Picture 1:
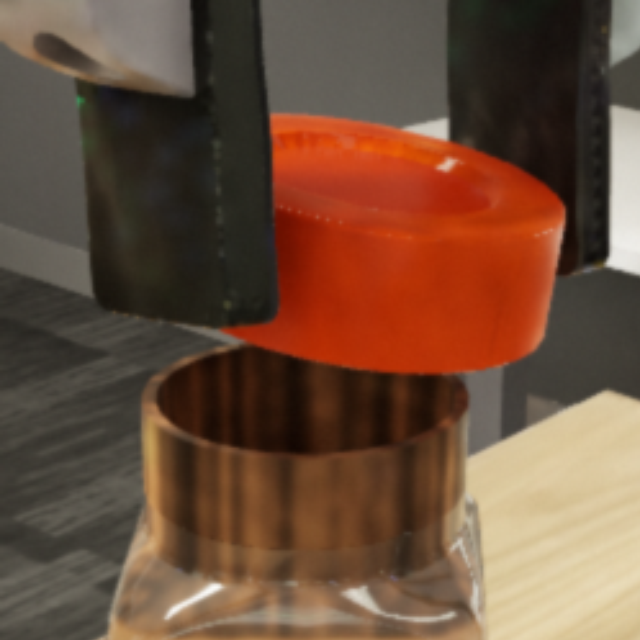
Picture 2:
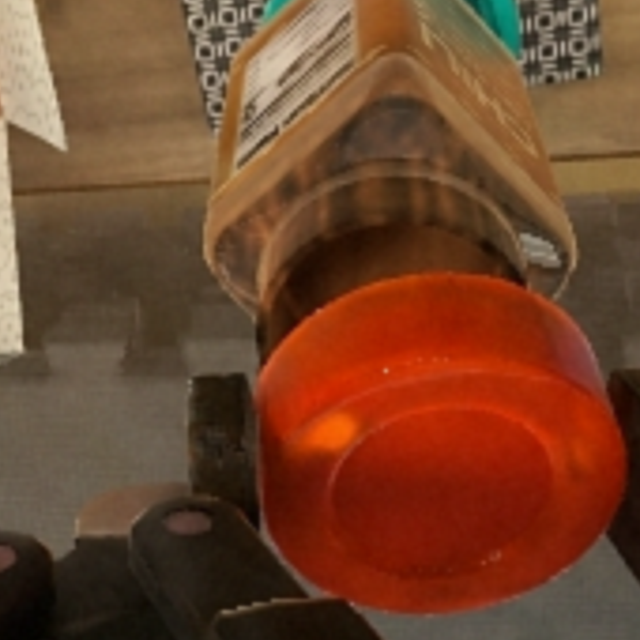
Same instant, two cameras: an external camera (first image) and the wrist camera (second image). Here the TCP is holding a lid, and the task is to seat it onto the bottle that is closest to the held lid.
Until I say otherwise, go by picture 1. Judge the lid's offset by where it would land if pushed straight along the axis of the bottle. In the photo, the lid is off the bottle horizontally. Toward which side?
The right side

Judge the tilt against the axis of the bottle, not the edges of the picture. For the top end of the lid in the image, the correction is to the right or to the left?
left

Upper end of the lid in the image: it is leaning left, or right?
right
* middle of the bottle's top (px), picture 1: x=307, y=394
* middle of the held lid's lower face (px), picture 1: x=352, y=296
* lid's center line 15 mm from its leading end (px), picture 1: x=374, y=172
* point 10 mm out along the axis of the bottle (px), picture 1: x=307, y=314
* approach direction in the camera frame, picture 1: [-0.07, 0.93, 0.35]
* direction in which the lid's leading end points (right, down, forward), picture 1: [-0.22, 0.92, 0.33]
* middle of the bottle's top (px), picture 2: x=392, y=338
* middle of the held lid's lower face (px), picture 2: x=423, y=413
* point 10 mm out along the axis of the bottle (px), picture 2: x=396, y=379
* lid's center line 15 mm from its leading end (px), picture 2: x=442, y=496
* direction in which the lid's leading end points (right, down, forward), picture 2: [0.00, -0.64, 0.77]
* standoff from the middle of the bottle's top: 12 mm
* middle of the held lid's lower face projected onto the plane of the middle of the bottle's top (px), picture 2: x=417, y=362
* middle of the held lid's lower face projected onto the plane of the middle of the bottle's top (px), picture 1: x=351, y=395

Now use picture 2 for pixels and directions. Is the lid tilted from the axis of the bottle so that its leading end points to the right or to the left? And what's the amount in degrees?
left, 5 deg

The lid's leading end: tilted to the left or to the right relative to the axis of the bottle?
left
